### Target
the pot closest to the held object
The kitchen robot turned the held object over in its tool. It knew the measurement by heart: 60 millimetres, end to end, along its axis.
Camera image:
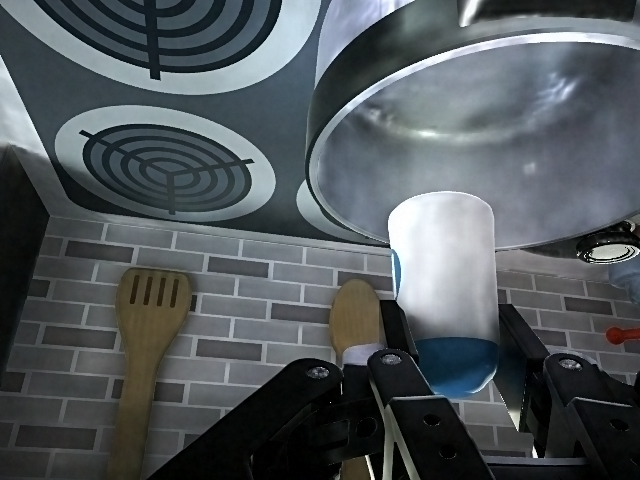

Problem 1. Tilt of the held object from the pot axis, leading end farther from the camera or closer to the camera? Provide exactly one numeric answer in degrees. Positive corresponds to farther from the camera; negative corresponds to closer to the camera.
0
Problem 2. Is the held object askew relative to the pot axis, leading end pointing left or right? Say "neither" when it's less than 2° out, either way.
neither
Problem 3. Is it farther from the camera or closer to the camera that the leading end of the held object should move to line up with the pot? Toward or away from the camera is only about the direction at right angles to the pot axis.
closer
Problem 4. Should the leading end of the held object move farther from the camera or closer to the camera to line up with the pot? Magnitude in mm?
closer, 5.7 mm
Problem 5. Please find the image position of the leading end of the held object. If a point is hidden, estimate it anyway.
(439, 213)
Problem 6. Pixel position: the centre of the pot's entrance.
(495, 179)
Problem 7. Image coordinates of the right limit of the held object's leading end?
(490, 207)
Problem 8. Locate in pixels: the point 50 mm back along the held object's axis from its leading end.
(450, 362)
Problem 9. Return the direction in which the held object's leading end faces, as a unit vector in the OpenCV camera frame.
[0.03, -0.91, 0.41]
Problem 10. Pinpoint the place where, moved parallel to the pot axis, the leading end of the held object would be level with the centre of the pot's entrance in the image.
(437, 194)
